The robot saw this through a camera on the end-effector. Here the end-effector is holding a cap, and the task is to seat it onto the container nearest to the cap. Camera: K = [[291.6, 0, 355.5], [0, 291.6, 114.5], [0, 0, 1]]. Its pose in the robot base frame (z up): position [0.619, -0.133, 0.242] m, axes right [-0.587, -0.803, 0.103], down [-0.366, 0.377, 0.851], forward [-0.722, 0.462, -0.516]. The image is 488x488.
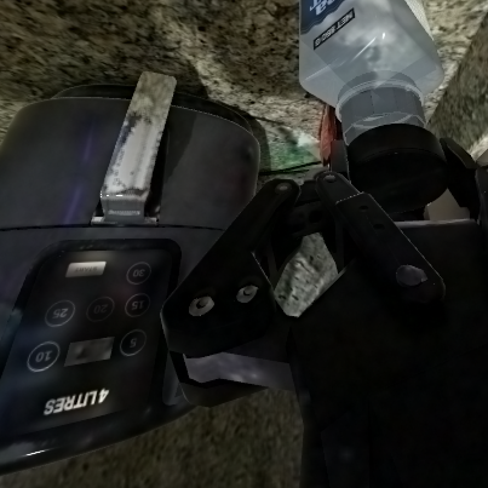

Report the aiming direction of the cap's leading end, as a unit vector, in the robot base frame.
[-0.24, 0.12, -0.96]
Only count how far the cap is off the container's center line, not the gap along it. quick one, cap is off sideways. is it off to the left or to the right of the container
to the right
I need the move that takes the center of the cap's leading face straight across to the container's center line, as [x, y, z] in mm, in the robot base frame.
[0.9, 1.9, 0.0]
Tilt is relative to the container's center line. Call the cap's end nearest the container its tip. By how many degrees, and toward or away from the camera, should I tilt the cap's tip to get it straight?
16 degrees, toward the camera.
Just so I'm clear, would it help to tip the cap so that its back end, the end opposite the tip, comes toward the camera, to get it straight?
No
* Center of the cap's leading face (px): (392, 157)
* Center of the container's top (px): (384, 134)
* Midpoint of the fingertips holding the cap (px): (390, 151)
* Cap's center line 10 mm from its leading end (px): (395, 172)
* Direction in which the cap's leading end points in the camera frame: [-0.06, -0.68, 0.73]
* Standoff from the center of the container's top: 15.3 mm
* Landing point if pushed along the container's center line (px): (388, 133)
